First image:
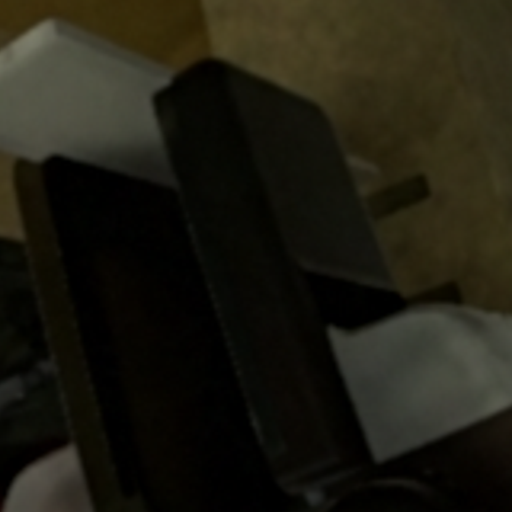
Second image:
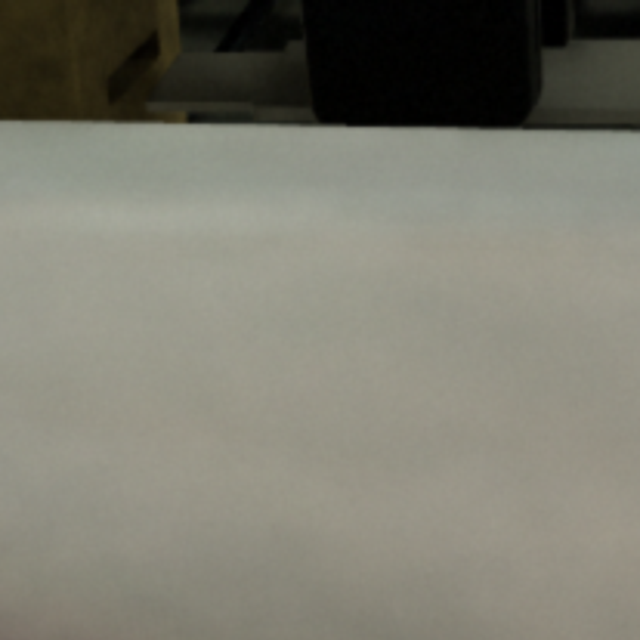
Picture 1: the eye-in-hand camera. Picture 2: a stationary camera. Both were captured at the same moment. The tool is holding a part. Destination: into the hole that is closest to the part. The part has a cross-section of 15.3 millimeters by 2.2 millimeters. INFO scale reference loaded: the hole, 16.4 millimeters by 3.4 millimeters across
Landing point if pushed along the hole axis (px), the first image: [346, 198]
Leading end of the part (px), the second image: [162, 81]
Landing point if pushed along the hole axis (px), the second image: [141, 81]
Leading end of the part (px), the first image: [336, 195]

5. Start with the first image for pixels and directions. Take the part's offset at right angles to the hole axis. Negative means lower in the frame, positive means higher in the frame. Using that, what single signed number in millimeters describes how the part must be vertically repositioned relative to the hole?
-0.7 mm

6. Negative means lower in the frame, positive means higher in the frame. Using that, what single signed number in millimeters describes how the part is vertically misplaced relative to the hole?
+0.7 mm

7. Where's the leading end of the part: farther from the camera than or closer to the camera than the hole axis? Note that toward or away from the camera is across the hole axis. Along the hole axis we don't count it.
Farther

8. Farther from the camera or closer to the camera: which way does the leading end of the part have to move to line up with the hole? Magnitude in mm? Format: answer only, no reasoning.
Closer, 2.8 mm
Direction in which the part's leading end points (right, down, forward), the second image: [-0.89, -0.08, 0.45]
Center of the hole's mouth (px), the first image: [365, 210]
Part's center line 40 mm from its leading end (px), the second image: [536, 82]
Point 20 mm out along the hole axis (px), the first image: [270, 180]
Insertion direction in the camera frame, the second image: [-0.89, -0.08, 0.45]
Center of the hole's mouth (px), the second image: [134, 67]
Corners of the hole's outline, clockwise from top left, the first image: [301, 222], [424, 171], [432, 198], [307, 248]
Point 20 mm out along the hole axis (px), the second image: [315, 67]

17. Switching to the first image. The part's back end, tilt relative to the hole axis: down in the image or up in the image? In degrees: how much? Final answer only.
Down, 0.1°

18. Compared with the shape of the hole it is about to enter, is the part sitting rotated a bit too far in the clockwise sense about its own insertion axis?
No

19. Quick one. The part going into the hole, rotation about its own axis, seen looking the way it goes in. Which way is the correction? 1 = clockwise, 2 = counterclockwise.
1
